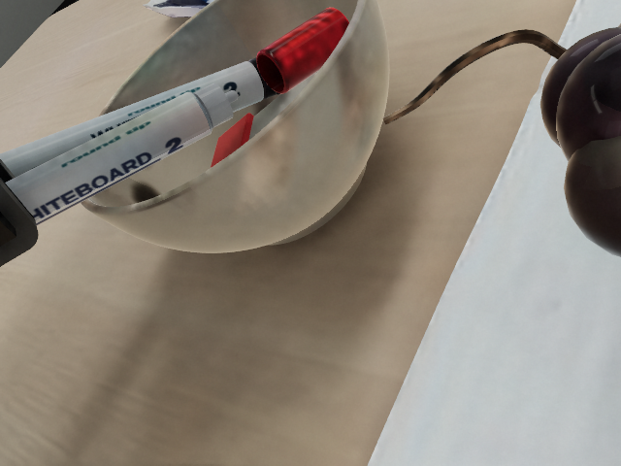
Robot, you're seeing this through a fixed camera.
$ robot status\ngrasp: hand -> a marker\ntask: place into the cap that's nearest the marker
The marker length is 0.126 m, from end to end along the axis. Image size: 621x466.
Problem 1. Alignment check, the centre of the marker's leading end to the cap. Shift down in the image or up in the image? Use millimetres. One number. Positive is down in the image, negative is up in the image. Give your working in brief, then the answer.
Leading end at [237, 93], cap at [270, 73]
Gap along the axis ≈ 13.1 mm
Pushed straight in, it lands at [269, 72]
Its miss has a component of 1.9 px up in the image
Scale that way ≈ 3.34 px/mm
Offset = 1.9 / 3.34 = 0.6 mm
Final answer: 0.6
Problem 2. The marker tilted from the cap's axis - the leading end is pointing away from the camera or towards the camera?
towards
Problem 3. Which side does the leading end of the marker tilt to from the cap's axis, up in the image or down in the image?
down
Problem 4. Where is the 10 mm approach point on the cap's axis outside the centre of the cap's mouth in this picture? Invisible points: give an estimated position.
[246, 90]
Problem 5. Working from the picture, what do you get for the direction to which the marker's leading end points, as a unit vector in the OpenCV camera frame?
[0.81, -0.51, 0.27]
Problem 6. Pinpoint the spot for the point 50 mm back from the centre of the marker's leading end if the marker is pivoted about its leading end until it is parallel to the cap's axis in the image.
[95, 187]
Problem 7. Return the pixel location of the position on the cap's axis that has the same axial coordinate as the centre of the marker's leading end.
[238, 95]
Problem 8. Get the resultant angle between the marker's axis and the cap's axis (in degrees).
8°
